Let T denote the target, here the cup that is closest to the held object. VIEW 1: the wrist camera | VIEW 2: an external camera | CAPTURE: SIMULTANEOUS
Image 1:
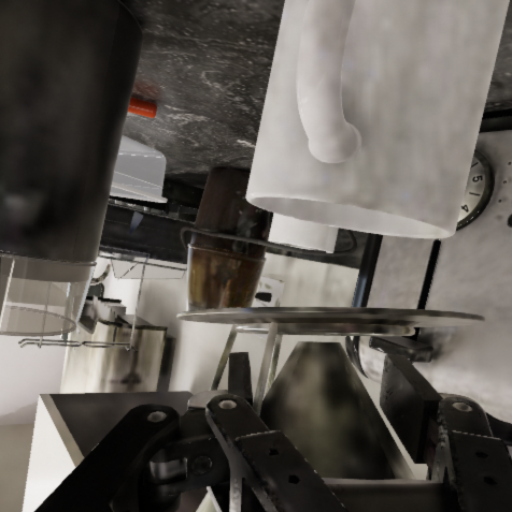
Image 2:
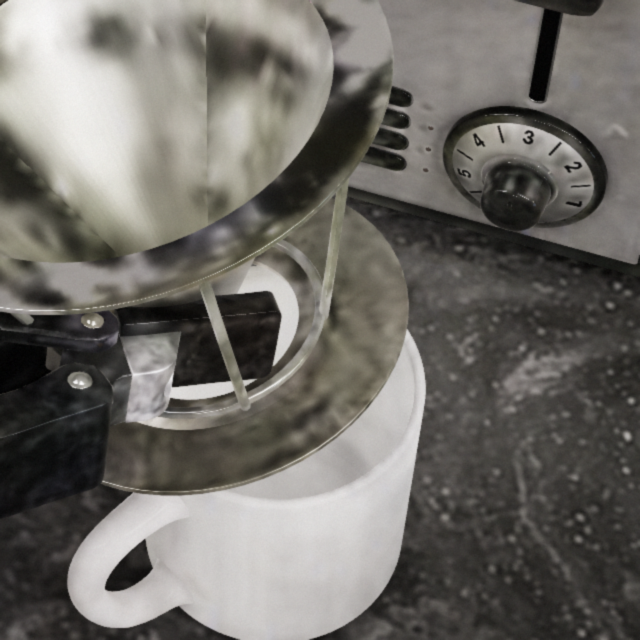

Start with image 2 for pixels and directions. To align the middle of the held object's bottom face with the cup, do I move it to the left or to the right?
Right

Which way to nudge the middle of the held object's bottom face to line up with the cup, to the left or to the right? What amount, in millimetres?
Right, 18 mm

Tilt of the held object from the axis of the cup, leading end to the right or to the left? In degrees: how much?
Right, 13°

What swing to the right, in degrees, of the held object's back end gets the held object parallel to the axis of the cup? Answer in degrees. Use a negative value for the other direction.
+13

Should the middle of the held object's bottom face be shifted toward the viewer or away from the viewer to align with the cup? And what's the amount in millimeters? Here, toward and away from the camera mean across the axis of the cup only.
Away, 11 mm

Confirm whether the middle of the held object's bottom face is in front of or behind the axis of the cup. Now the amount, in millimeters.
In front, 11 mm

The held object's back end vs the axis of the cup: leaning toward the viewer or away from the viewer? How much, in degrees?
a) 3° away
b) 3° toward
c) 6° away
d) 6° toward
c
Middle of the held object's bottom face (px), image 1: (322, 317)
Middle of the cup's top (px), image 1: (345, 219)
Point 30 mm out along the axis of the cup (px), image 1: (328, 295)
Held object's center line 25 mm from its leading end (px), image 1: (321, 390)
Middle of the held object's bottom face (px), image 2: (209, 331)
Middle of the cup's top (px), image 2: (279, 379)
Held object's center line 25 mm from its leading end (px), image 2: (184, 264)
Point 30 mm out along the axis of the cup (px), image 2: (281, 313)
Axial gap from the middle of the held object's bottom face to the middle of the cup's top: 37 mm
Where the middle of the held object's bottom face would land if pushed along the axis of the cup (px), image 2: (210, 412)
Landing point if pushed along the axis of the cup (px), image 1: (345, 212)
